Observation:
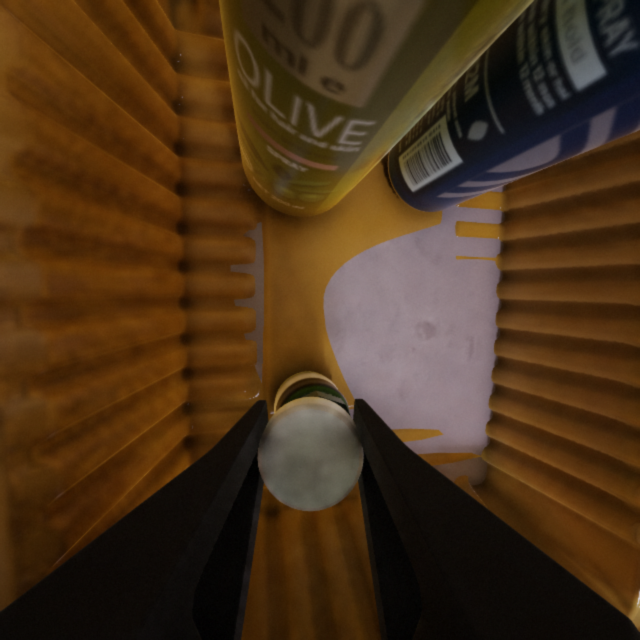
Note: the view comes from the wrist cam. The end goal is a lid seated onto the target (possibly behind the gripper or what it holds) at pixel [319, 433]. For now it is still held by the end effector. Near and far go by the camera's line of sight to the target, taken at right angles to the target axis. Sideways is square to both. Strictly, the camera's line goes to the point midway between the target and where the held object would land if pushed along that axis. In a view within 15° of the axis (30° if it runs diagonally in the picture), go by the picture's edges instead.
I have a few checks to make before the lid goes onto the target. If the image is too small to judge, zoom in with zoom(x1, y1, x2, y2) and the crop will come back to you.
zoom(200, 340, 400, 540)
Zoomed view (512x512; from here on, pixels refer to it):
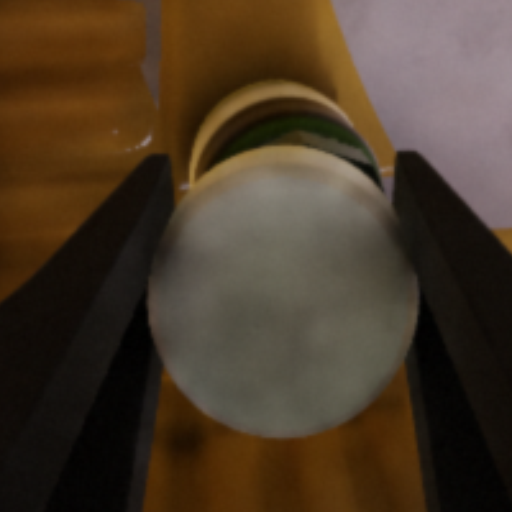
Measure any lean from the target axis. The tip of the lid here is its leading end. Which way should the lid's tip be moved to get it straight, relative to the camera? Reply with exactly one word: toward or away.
toward
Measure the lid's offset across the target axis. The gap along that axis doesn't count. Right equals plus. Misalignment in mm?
-4 mm
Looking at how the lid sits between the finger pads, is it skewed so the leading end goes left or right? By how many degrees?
0 degrees
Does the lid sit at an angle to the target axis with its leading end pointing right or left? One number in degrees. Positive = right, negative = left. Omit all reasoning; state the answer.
+8
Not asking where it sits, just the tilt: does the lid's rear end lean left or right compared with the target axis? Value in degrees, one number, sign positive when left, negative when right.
+8
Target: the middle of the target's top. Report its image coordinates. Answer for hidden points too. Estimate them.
[306, 238]
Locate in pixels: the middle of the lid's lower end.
[284, 272]
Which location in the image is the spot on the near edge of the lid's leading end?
[239, 152]
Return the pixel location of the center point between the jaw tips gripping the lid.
[283, 186]
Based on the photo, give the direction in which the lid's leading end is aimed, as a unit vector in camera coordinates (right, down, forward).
[-0.02, 0.02, 1.00]
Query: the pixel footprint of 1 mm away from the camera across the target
6.6
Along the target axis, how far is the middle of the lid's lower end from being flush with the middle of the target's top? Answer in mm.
8 mm
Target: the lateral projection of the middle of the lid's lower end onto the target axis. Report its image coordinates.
[319, 266]
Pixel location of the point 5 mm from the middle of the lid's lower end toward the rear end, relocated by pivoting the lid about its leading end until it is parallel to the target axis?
[291, 292]
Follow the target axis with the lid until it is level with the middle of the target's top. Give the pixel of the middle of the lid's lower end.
[274, 243]
